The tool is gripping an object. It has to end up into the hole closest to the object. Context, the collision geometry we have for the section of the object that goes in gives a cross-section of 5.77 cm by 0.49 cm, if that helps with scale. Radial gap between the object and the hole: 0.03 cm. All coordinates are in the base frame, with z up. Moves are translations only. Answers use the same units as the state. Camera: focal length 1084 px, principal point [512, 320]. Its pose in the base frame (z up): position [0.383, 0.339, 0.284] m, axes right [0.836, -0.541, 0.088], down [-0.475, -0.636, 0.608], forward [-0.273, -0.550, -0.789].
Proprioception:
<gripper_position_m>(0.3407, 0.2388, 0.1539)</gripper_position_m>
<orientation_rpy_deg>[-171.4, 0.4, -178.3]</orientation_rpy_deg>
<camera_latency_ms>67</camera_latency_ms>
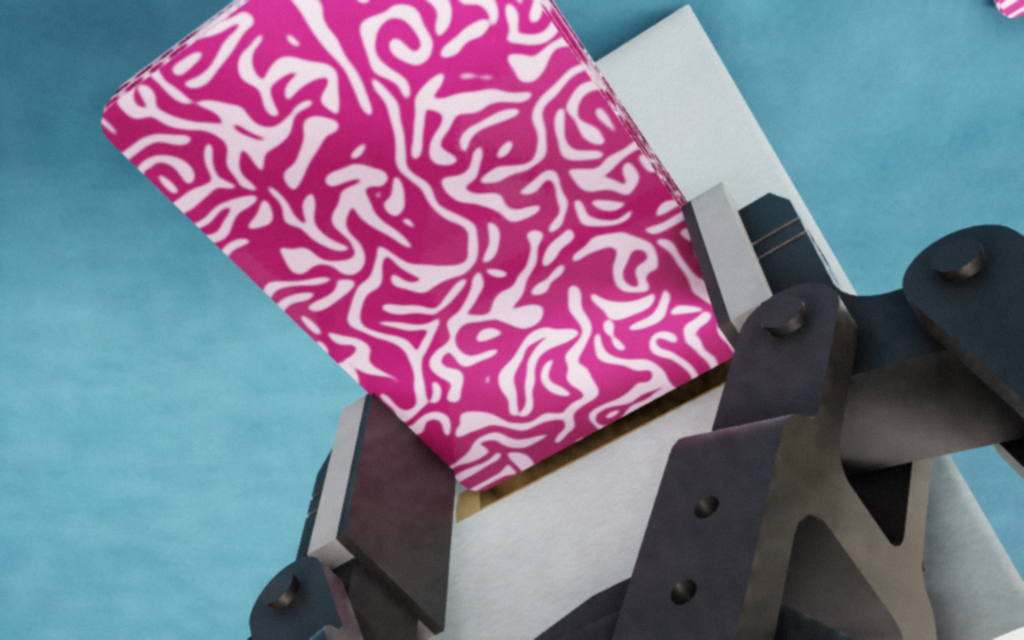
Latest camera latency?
67 ms
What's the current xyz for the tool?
(0.3407, 0.2388, 0.1539)
